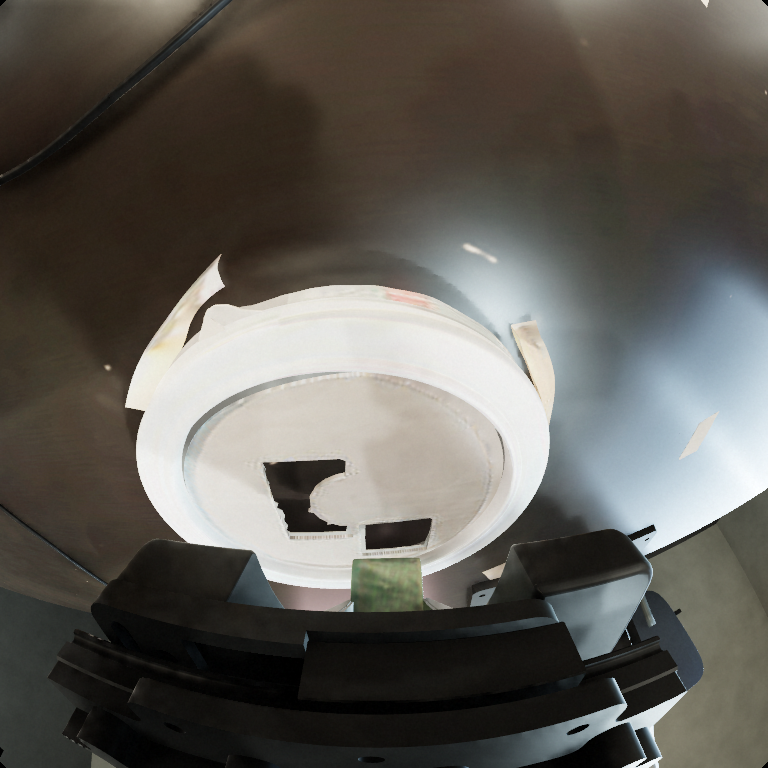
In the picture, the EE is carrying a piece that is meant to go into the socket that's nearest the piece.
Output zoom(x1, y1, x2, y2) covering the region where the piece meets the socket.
zoom(270, 420, 480, 630)
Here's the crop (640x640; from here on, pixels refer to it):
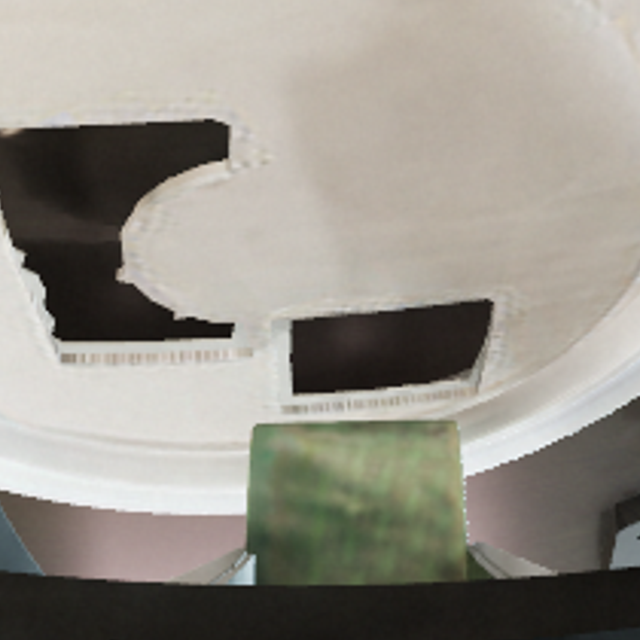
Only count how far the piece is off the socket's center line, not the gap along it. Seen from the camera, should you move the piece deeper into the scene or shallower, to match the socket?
Deeper
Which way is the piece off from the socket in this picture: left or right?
left
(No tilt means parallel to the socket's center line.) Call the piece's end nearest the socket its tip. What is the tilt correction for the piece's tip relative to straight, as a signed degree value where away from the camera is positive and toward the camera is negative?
+5°
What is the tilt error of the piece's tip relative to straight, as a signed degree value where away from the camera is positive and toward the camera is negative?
-5°
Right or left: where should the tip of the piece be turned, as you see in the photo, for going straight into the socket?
left
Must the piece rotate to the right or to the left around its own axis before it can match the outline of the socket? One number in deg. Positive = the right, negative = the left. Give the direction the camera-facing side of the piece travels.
+2
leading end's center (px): (357, 451)
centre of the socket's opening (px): (384, 361)
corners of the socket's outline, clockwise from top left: (270, 320), (498, 296), (481, 394), (282, 416)
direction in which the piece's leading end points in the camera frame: [-0.01, -0.67, 0.74]
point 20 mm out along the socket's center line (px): (400, 464)
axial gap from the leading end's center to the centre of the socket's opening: 2.2 cm
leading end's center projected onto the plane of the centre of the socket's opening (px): (342, 331)
